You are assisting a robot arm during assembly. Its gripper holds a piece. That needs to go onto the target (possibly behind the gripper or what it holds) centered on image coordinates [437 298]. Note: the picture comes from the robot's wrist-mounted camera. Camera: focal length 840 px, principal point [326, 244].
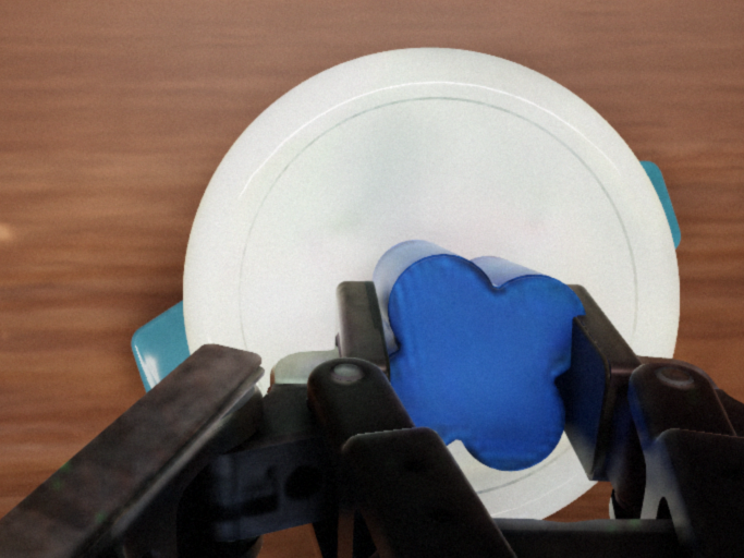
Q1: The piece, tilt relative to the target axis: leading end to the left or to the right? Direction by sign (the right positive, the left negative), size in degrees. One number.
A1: 1

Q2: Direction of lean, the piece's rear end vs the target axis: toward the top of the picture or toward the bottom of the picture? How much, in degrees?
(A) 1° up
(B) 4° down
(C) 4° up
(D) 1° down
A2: B

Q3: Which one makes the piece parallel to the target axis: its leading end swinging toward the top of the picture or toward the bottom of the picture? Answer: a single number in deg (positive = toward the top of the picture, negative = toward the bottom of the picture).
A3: -4

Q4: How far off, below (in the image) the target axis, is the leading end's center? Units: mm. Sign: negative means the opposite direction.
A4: 6.5

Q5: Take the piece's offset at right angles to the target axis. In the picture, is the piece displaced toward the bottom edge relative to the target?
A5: Yes

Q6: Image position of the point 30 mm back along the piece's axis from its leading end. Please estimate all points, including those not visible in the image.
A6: [467, 353]

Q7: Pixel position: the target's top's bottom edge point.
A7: [437, 537]

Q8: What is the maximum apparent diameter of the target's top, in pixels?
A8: 475 px

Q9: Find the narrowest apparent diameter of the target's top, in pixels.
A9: 467 px

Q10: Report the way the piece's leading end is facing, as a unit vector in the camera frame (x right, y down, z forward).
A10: [-0.02, -0.07, 1.00]

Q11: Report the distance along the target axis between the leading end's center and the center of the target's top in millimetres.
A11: Can't tell exactly when looking along the axis: about 0 to 12 mm. A look from the side would help.

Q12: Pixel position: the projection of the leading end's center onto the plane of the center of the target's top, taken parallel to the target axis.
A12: [441, 326]

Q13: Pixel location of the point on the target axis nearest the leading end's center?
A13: [438, 298]
